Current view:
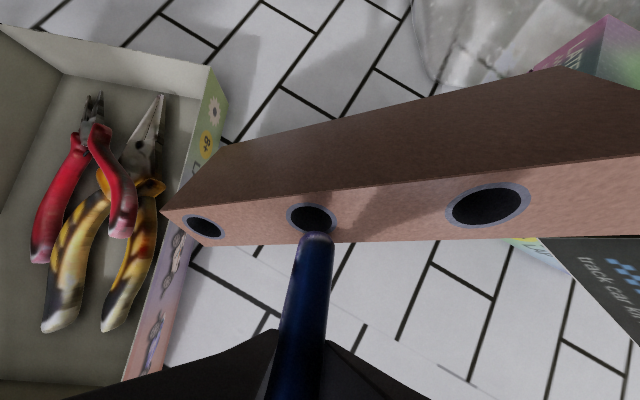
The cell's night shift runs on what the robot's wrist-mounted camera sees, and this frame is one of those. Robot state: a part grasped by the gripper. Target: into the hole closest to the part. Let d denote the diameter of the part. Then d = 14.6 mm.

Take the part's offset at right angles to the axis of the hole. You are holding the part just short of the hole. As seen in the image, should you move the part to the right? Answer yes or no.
No
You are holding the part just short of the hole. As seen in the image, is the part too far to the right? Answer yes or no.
Yes
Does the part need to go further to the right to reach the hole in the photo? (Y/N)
N
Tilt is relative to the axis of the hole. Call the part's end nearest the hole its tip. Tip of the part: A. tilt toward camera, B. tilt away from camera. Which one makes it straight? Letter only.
B
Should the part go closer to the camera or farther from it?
Closer
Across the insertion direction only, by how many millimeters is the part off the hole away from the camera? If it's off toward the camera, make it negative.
+7.4 mm
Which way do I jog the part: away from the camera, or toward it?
toward
